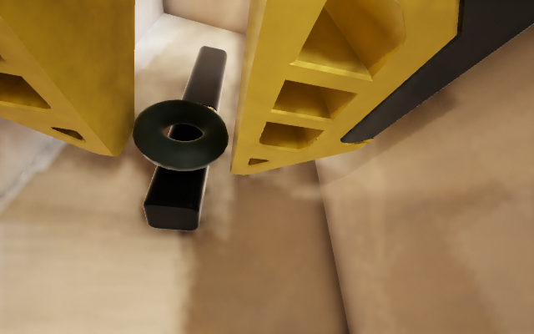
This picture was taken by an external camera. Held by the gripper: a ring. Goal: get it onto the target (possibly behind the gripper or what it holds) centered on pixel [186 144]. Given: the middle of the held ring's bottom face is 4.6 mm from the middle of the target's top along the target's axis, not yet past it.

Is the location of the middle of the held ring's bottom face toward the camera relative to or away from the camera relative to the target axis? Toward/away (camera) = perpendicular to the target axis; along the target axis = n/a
toward
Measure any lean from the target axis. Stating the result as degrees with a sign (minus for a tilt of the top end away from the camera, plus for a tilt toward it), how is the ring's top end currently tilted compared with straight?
-2°
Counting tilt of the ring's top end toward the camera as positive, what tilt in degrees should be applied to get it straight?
2°
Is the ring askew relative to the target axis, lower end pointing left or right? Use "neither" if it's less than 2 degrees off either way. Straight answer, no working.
neither
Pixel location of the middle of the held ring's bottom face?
[183, 141]
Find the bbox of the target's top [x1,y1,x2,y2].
[142, 101, 216, 207]
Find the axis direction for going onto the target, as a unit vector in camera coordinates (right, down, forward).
[-0.23, 0.66, 0.72]
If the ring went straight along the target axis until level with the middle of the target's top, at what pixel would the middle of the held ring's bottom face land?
[183, 151]
